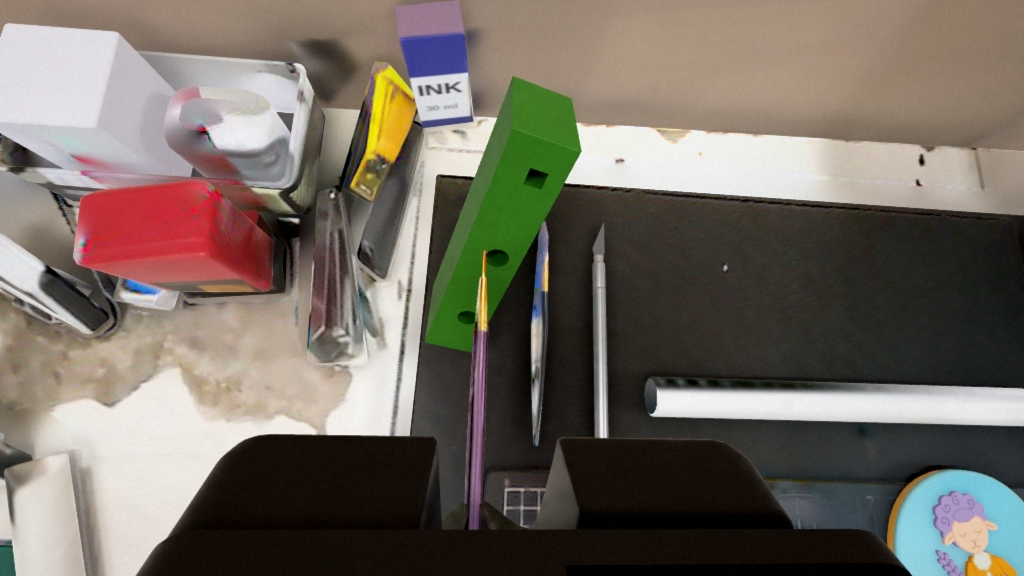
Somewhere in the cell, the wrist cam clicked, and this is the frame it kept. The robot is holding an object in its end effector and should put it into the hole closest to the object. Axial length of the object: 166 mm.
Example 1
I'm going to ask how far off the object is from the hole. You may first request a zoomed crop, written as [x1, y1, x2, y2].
[410, 170, 560, 320]
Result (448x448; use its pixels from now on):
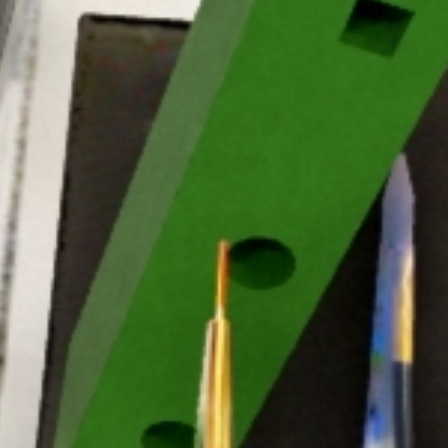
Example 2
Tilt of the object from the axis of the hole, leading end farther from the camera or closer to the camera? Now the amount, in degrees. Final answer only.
closer, 14 degrees
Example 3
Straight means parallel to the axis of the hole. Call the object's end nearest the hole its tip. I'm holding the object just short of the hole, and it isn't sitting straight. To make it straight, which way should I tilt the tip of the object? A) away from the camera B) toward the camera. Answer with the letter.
A
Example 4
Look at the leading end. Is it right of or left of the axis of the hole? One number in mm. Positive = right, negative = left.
-5.3
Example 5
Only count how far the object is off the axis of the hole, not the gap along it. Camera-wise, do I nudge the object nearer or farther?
farther
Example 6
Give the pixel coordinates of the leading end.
(224, 243)
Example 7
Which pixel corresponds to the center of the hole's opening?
(259, 263)
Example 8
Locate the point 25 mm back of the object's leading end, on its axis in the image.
(216, 402)
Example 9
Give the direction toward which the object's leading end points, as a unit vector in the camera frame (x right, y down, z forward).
[0.01, -0.87, 0.49]
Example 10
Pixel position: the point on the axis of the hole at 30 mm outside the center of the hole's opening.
(255, 416)
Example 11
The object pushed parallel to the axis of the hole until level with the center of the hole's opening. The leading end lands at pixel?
(226, 208)
